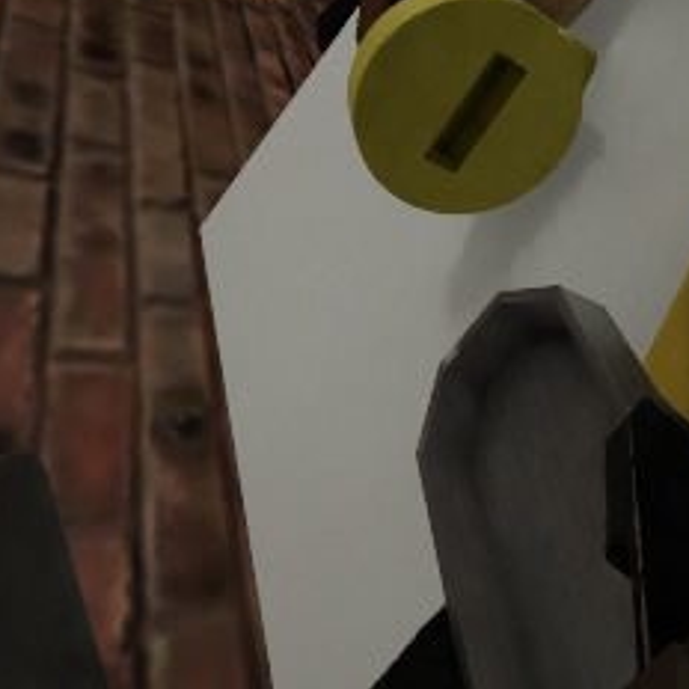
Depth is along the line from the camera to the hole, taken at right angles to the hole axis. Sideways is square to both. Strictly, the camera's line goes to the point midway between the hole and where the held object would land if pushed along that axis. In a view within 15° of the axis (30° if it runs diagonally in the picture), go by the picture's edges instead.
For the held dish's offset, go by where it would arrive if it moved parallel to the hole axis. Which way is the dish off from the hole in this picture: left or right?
left
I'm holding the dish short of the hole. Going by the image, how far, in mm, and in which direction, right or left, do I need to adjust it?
32.3 mm, right
